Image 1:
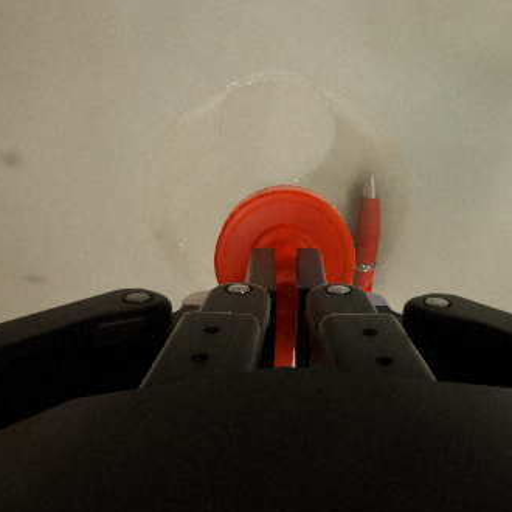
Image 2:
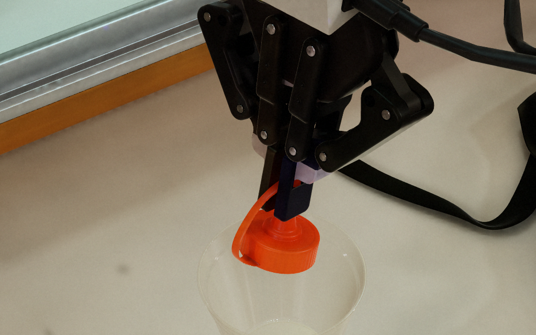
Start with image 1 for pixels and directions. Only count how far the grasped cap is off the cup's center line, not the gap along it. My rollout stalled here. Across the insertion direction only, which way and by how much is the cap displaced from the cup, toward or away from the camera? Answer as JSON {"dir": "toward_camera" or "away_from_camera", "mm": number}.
{"dir": "away_from_camera", "mm": 5.5}
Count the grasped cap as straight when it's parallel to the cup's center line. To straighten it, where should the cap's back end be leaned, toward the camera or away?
It should be leaned away from the camera.
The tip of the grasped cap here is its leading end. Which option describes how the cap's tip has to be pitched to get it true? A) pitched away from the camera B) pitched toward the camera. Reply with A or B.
B
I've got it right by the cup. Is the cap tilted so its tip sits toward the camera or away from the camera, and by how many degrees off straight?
Tip away from the camera, 19°
